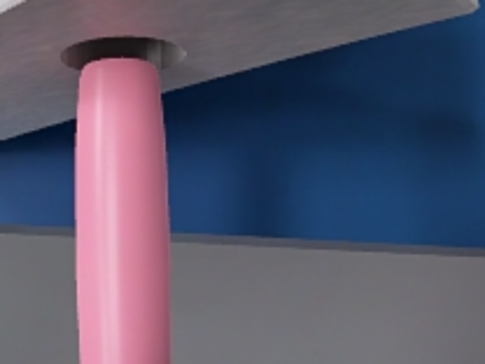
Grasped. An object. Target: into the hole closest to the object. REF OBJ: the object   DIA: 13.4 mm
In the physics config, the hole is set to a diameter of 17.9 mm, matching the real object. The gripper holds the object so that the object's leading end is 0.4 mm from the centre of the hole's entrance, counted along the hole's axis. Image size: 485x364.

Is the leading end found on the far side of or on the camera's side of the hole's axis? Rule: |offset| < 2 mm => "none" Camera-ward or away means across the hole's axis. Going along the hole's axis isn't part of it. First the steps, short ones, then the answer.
Leading end at (119, 68), hole at (122, 56)
Gap along the axis ≈ 0.4 mm
Pushed straight in, it lands at (119, 65)
Its miss has a component of 9.0 px away from the camera
Scale that way ≈ 2.04 px/mm
Offset = 9.0 / 2.04 = 4.4 mm
Final answer: Far side
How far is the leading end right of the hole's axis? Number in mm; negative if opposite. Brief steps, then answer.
Leading end at (119, 68), hole at (122, 56)
Gap along the axis ≈ 0.4 mm
Pushed straight in, it lands at (119, 65)
Its miss has a component of 3.7 px left
Scale that way ≈ 6.87 px/mm
Offset = 3.7 / 6.87 = 0.5 mm
Final answer: -0.5
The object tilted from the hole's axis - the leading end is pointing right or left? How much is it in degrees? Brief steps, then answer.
Leading end at (119, 68)
30 mm back along its center line: (123, 271)
If it were straight, that would be at (123, 271)
The difference has a component of 0.4 px right
At about 6.98 px/mm, that's 0.4 / 6.98 = 0.1 mm
Its back end leans asin(0.1 / 30) = 0° that way
Final answer: 0°
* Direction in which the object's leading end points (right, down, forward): [-0.02, -1.00, 0.07]
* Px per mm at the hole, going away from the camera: 2.1
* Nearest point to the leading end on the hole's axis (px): (122, 59)
